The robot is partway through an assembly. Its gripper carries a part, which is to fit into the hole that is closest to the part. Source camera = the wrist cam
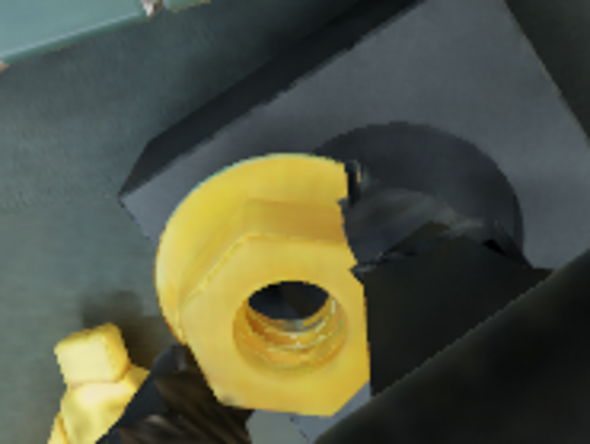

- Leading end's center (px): [288, 276]
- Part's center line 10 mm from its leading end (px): [290, 319]
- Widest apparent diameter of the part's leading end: 265 px
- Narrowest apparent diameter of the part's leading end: 230 px
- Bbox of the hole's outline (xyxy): [268, 123, 524, 354]
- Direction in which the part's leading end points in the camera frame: [-0.01, -0.40, 0.92]
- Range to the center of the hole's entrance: 13.3 cm
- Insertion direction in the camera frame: [0.06, -0.35, 0.94]
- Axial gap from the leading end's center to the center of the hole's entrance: 1.25 cm
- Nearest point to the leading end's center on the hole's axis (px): [400, 285]
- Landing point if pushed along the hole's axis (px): [292, 235]

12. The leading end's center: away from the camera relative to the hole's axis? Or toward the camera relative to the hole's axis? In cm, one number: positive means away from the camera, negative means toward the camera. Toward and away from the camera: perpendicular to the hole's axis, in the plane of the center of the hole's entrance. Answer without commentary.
-0.16

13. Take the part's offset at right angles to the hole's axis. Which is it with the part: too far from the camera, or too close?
Too close to the camera, 1.6 mm.

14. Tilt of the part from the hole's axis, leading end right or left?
Left

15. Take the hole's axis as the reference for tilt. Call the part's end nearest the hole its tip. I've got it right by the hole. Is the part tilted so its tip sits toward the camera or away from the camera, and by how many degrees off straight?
Tip toward the camera, 4°

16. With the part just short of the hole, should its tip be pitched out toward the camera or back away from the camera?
Back away from the camera
